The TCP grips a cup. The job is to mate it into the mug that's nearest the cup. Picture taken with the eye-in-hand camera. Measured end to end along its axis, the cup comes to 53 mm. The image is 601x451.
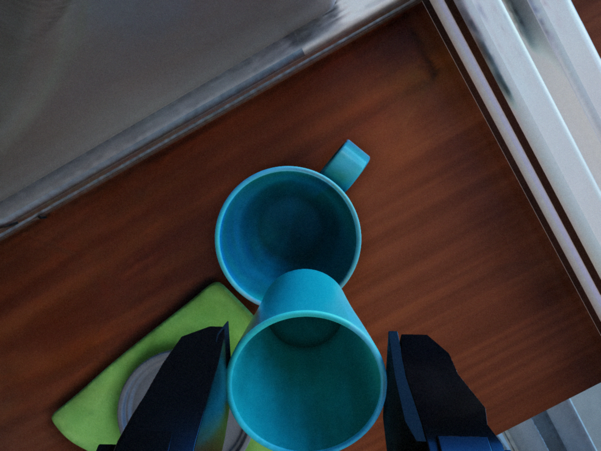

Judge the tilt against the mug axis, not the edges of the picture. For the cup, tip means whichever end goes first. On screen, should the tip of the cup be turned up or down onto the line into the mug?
down

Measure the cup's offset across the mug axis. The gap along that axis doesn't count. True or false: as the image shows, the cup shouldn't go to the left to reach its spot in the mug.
False

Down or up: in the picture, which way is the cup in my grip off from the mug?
down

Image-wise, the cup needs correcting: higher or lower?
Higher
